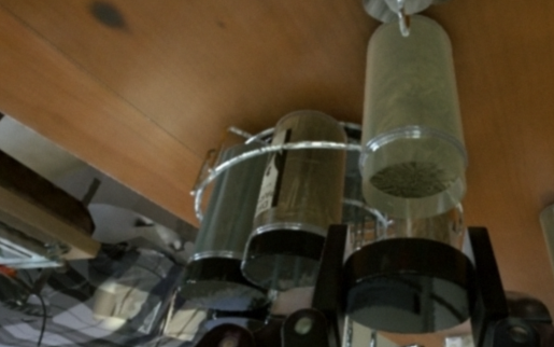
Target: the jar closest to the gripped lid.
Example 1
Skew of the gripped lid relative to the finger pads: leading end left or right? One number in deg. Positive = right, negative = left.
-0.3

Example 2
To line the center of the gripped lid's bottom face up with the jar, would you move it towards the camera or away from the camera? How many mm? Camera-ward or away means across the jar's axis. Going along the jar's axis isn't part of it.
towards, 2.5 mm

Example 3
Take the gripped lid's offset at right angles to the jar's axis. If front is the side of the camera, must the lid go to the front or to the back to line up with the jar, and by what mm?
To the front, 2.5 mm.

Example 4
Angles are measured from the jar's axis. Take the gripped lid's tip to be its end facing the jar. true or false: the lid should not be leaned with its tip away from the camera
true

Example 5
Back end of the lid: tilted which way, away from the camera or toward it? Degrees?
Toward the camera, 6.9°
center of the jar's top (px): [414, 192]
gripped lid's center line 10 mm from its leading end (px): [408, 301]
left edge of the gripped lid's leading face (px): [343, 274]
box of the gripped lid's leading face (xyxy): [343, 236, 474, 303]
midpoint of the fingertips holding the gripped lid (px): [407, 244]
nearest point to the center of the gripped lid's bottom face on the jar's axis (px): [416, 271]
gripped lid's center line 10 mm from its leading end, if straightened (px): [408, 303]
